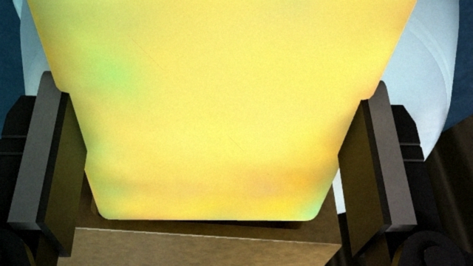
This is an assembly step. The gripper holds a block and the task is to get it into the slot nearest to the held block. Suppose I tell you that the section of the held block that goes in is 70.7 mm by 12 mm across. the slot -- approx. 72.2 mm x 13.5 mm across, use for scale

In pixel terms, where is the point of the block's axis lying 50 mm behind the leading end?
[216, 111]

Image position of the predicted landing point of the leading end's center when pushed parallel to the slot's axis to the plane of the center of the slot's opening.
[207, 213]

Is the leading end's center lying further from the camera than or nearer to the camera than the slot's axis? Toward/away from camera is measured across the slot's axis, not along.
Nearer

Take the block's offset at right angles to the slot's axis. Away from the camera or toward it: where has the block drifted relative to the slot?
Toward it

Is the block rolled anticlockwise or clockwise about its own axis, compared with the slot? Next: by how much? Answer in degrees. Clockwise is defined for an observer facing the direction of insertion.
Anticlockwise, 0.6°

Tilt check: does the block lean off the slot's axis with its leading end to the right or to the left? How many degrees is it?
Right, 6.3°

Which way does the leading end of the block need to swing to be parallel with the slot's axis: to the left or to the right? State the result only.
Left

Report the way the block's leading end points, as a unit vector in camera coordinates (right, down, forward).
[-0.08, 0.60, 0.80]

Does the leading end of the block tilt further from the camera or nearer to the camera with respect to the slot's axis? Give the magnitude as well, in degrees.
Further, 1.4°

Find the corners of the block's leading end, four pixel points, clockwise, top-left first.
[106, 190], [308, 193], [312, 223], [102, 221]

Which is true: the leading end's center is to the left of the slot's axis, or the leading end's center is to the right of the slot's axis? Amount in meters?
Right, 0.0028 m

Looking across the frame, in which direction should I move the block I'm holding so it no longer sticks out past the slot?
To the left.

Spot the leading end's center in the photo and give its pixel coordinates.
[209, 207]

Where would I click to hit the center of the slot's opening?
[201, 205]

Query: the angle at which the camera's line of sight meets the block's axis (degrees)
27.9°
